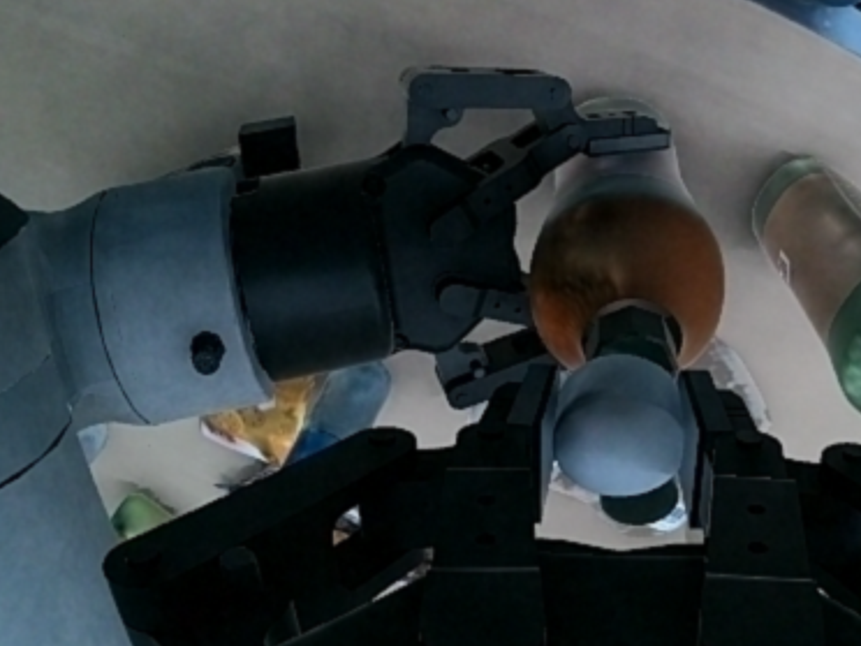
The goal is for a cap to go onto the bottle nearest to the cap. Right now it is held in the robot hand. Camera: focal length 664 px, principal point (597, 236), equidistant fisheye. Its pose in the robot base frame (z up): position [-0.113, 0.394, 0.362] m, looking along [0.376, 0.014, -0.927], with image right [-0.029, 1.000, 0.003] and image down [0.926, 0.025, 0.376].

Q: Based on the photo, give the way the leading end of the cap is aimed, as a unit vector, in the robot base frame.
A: [-0.01, 0.04, -1.00]

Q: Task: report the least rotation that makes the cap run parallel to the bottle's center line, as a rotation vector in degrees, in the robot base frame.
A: [-2, 0, 0]

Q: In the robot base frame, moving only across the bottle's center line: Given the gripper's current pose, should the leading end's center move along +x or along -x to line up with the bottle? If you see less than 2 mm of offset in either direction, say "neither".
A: neither

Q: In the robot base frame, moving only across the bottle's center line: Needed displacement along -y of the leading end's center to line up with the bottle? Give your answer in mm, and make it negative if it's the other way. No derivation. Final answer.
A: -3.9

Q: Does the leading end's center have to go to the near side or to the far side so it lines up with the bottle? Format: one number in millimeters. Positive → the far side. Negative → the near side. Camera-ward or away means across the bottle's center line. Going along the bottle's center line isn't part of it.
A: +1.1

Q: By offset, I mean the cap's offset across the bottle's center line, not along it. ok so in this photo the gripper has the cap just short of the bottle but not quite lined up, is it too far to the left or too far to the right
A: too far to the left
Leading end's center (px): (619, 404)
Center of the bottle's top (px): (632, 370)
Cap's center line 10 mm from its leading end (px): (619, 430)
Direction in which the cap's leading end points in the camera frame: [0.04, -0.38, 0.92]
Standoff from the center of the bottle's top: 15.8 mm
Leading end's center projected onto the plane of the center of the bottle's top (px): (617, 368)
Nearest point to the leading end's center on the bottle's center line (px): (635, 406)
